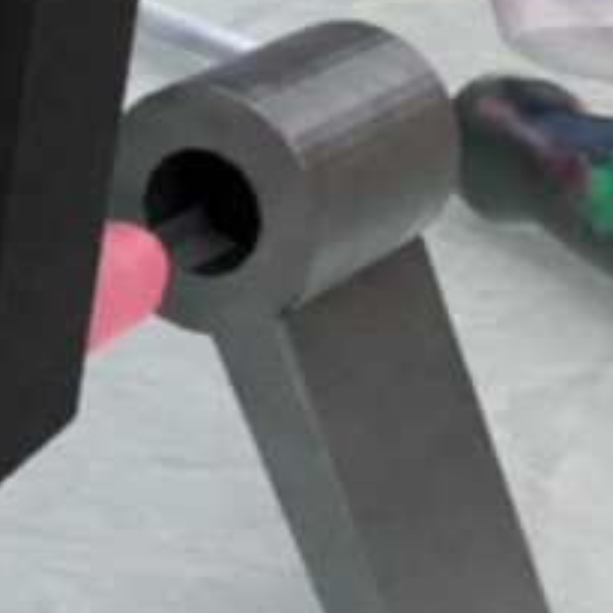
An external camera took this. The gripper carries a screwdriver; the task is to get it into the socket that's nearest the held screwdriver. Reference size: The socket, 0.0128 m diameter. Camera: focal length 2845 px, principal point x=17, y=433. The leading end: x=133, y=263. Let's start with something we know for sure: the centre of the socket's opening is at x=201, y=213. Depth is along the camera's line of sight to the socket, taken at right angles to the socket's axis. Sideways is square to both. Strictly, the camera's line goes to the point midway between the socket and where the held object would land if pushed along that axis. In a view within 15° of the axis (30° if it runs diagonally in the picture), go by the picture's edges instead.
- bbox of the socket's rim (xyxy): [144, 147, 259, 277]
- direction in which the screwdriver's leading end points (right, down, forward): [0.44, -0.27, 0.86]
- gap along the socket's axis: 12.2 mm
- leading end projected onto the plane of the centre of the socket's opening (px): x=198, y=229
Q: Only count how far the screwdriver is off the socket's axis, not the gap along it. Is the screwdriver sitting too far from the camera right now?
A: Yes
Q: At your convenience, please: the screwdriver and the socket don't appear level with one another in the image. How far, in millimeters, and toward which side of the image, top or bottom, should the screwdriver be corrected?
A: Toward the top, 1.3 mm
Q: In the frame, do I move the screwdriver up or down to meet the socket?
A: up
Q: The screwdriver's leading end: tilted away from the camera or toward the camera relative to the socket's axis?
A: away
